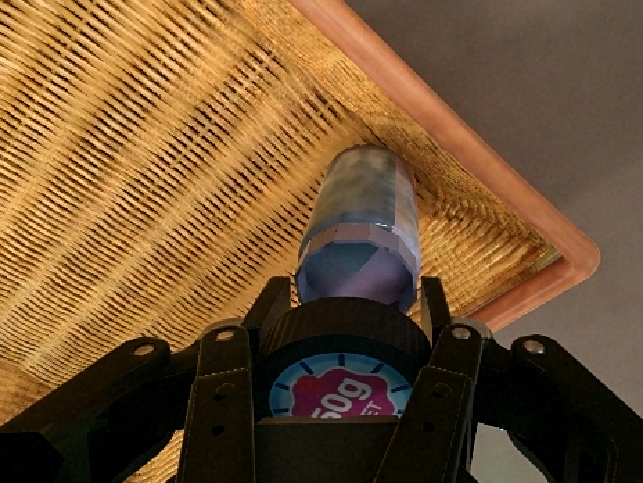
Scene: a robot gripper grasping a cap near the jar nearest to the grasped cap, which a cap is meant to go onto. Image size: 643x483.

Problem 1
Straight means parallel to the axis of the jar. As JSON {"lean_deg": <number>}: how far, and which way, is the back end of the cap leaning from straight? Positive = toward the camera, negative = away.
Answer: {"lean_deg": 4}
